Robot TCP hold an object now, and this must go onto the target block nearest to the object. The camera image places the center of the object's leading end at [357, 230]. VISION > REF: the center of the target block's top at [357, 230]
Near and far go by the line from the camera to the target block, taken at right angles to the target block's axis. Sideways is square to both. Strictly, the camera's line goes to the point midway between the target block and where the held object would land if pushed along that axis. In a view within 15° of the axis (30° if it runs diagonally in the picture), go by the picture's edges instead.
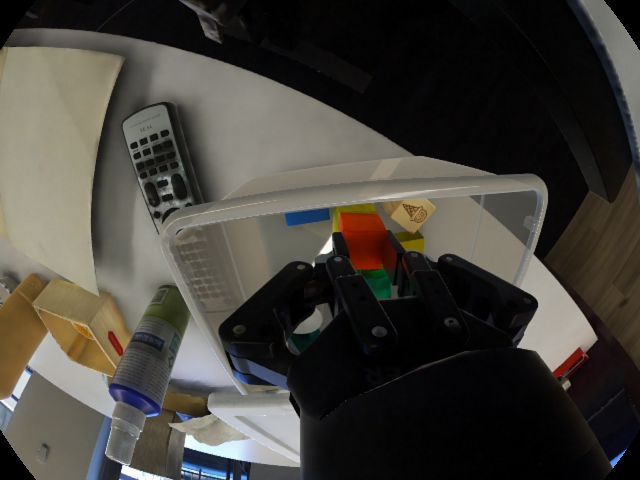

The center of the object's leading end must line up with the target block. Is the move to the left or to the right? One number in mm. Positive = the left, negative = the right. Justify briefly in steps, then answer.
Leading end at [357, 230], target block at [357, 230]
Gap along the axis ≈ 4.2 mm
Pushed straight on, it lands at [356, 228]
Its miss has a component of 0.3 px to the left
Scale that way ≈ 1.31 px/mm
Offset = 0.3 / 1.31 = 0.2 mm
Final answer: -0.2

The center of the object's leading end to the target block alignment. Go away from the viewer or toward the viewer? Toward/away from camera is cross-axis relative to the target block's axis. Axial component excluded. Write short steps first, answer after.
Leading end at [357, 230], target block at [357, 230]
Gap along the axis ≈ 4.2 mm
Pushed straight on, it lands at [356, 228]
Its miss has a component of 2.5 px toward the viewer
Scale that way ≈ 1.13 px/mm
Offset = 2.5 / 1.13 = 2.2 mm
Final answer: Away

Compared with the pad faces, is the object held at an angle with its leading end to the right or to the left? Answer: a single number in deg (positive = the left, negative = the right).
1

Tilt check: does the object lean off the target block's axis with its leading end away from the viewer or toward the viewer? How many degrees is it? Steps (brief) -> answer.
If it were straight, the object would be seen about 31° from end-on
It's seen about 31° from end-on
Its tail end leans 31 - 31 = 0°
Final answer: 0°

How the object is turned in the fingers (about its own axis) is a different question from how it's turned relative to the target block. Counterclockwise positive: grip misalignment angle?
-3°

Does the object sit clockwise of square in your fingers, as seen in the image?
Yes

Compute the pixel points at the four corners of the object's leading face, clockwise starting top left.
[339, 211], [378, 212], [372, 247], [336, 247]

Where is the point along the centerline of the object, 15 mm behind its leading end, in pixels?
[361, 241]

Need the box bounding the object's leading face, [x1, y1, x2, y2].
[336, 211, 378, 247]

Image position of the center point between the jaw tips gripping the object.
[360, 243]

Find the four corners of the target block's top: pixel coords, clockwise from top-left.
[338, 212], [378, 212], [374, 246], [336, 247]

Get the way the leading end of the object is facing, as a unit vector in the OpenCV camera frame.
[-0.06, -0.52, 0.85]

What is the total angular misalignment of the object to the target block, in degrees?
1
